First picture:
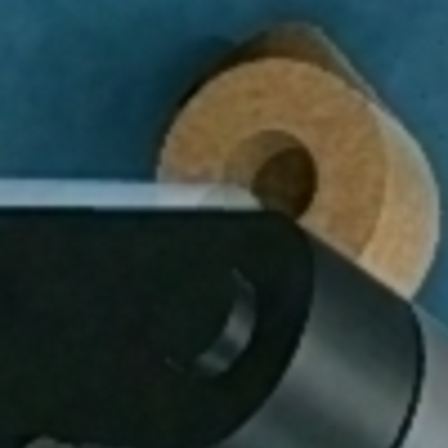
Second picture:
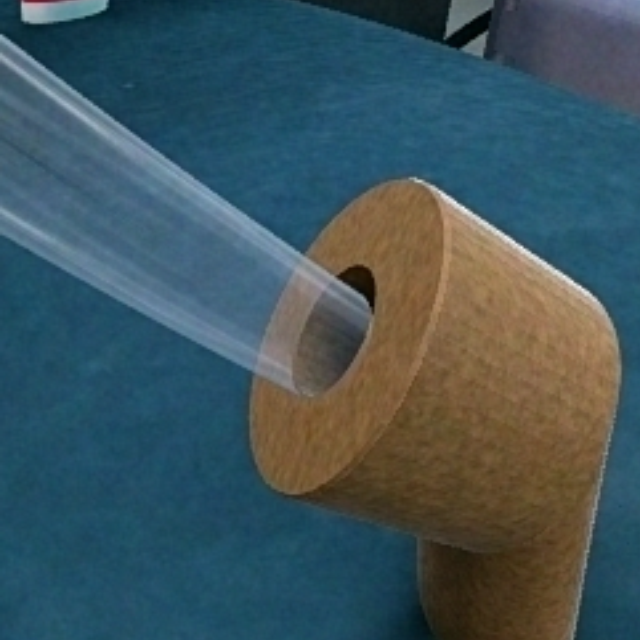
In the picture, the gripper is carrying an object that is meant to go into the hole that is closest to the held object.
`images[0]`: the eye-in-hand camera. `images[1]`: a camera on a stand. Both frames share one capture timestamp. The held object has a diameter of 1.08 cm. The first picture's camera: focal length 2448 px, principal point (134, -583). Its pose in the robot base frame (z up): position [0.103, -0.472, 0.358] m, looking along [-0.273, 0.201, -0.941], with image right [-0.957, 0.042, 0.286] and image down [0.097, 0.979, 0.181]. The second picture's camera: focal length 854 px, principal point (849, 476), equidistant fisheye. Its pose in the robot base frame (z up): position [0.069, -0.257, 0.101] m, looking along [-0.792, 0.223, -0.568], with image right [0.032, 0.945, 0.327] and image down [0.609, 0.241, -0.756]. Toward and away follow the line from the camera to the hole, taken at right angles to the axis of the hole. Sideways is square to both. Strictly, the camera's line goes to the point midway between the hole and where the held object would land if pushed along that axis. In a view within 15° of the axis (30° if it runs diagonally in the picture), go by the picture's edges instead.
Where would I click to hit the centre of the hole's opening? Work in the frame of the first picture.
(269, 180)
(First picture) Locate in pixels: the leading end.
(228, 224)
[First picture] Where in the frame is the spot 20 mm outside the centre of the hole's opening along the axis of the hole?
(222, 150)
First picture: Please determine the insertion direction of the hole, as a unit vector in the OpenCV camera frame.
[0.37, 0.46, 0.81]
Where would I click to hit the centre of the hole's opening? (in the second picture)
(333, 329)
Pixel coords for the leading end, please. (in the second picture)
(330, 345)
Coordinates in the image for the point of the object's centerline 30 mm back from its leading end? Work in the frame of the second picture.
(75, 187)
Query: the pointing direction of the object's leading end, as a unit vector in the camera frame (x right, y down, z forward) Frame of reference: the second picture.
[0.21, 0.27, 0.94]
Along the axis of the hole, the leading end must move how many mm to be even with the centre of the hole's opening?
3.7 mm
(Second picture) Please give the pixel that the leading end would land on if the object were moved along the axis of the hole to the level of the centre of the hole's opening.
(360, 359)
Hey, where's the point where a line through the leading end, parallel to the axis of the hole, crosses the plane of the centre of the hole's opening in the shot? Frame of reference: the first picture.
(236, 229)
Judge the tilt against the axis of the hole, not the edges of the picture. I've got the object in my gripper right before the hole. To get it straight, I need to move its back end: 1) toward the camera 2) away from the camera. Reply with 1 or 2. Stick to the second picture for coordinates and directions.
2
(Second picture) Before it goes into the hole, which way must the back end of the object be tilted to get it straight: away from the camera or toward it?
The back end must be tilted 10° away from the camera.
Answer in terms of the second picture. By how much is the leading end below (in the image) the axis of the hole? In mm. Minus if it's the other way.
1.5
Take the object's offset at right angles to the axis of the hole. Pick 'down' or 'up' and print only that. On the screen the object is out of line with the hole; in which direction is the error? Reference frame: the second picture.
down
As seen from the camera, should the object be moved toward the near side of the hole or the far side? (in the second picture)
far
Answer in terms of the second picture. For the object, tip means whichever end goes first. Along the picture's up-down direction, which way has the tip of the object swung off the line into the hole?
Downward
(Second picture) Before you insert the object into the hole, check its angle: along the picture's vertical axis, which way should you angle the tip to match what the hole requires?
Up
